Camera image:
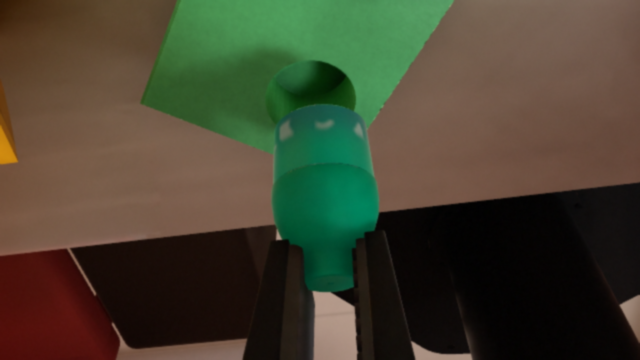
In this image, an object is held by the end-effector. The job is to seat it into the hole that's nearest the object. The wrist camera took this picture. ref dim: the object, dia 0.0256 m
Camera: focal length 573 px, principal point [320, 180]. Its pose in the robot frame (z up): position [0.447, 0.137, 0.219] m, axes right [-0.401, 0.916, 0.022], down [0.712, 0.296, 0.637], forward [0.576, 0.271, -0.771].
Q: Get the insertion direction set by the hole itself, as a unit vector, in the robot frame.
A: [0.00, 0.00, -1.00]

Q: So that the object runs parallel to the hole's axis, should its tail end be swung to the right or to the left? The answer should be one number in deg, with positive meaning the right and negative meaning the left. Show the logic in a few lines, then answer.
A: Leading end at [320, 129]
30 mm back along its center line: [327, 238]
If it were straight, that would be at [323, 208]
The difference has a component of 4.0 px to the right
At about 4.48 px/mm, that's 4.0 / 4.48 = 0.9 mm
Its tail end leans asin(0.9 / 30) = 2° that way, so its leading end points to the left
Answer: -2

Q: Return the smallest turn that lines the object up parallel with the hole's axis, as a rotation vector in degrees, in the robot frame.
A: [11, -19, 0]

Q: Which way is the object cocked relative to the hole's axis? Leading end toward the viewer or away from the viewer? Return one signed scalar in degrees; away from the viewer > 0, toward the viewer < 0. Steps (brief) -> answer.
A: Leading end at [320, 129]
30 mm back along its center line: [327, 238]
If it were straight, that would be at [323, 208]
The difference has a component of 36.4 px away from the viewer
At about 3.23 px/mm, that's 36.4 / 3.23 = 11.3 mm
Its tail end leans asin(11.3 / 30) = 22° that way, so its leading end points toward the viewer
Answer: -22

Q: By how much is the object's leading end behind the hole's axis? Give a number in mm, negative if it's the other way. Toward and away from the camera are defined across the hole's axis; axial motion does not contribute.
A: -5.3

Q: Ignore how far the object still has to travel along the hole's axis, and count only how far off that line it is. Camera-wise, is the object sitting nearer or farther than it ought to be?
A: nearer

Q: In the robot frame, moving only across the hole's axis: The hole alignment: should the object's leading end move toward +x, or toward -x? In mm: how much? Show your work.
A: Move to the right ≈ -2.4 mm, along [-0.42, 0.91, 0.00]
Move away from the viewer ≈ 5.3 mm, along [0.91, 0.42, 0.00]
x: -2.4 × -0.42 + 5.3 × 0.91 = 5.8 mm
Answer: +x, 5.8 mm

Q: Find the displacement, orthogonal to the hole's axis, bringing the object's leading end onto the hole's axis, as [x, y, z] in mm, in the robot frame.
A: [5.8, 0.1, 0.0]

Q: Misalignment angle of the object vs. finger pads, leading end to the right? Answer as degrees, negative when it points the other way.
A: 0
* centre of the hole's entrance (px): [310, 101]
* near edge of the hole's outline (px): [309, 60]
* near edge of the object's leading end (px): [320, 102]
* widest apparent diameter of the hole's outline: 91 px
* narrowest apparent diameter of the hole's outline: 78 px
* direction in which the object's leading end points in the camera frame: [-0.06, -0.88, 0.48]
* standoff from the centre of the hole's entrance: 22.5 mm
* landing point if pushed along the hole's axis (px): [318, 85]
